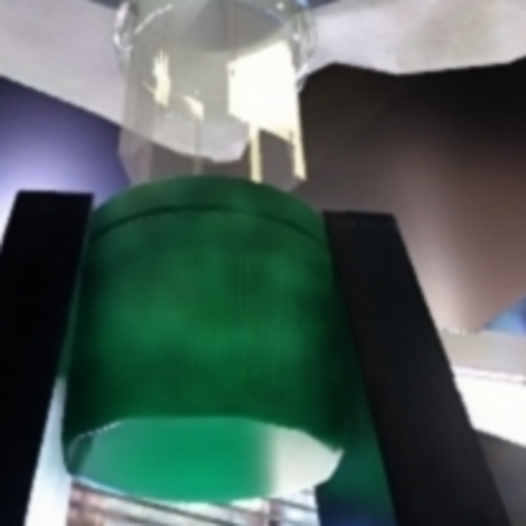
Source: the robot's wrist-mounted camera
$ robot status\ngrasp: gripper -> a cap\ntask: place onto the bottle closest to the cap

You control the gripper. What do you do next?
It's lined up and straight, so guide it straight on.
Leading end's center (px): x=205, y=247
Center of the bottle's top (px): x=213, y=167
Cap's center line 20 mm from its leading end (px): x=200, y=456
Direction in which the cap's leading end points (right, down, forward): [0.00, -0.72, 0.69]
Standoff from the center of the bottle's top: 9.6 mm
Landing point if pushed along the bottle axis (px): x=207, y=170
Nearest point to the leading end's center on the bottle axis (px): x=212, y=243
